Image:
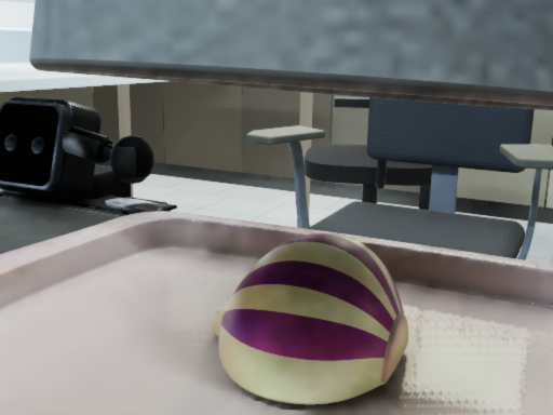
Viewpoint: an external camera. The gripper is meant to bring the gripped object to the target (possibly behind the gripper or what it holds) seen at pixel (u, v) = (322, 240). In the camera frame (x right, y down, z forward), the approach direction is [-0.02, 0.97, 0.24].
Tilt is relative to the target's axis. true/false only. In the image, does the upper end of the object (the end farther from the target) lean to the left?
false
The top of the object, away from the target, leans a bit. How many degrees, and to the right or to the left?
2° to the right
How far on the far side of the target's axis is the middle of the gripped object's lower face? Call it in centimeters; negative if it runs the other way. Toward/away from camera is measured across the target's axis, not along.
0.07
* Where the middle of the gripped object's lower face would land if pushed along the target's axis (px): (315, 239)
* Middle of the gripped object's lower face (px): (320, 94)
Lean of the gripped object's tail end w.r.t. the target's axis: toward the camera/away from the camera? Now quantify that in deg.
Away, 4°
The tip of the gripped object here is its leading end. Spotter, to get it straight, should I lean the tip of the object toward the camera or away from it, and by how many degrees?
Away from the camera, 4°
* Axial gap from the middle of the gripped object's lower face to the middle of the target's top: 3.49 cm
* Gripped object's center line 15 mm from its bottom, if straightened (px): (322, 26)
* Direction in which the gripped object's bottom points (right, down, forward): [-0.07, 0.98, 0.17]
